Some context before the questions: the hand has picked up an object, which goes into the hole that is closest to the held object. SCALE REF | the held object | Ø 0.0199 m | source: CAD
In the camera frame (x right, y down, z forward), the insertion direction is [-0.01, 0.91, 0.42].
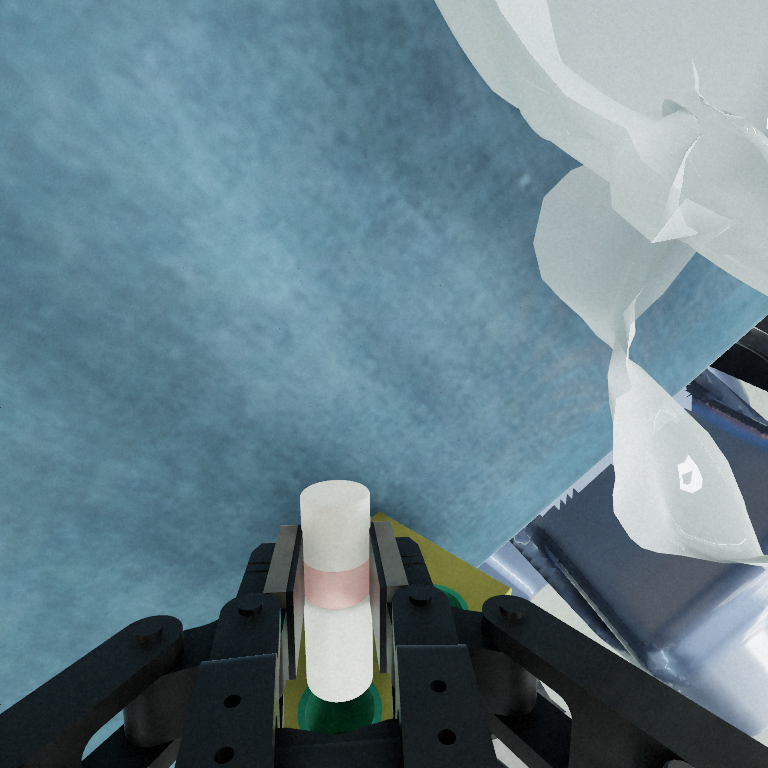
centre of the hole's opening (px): (340, 708)
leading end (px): (340, 677)
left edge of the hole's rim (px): (304, 712)
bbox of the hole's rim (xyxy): [304, 675, 374, 745]
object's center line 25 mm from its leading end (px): (338, 603)
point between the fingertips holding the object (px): (336, 565)
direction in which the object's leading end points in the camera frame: [0.01, 0.98, 0.19]
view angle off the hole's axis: 33°
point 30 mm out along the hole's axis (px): (337, 642)
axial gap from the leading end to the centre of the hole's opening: 14.2 mm
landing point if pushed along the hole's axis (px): (341, 707)
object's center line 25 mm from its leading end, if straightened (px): (337, 619)
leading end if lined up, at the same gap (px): (338, 678)
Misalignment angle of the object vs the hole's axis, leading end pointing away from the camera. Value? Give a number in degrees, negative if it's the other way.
-14
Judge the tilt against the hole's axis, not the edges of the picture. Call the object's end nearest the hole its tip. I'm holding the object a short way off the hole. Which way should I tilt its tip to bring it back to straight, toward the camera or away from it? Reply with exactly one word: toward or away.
away
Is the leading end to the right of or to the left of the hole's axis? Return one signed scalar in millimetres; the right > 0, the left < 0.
0.4
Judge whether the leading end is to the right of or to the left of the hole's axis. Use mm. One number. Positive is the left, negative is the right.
-0.4
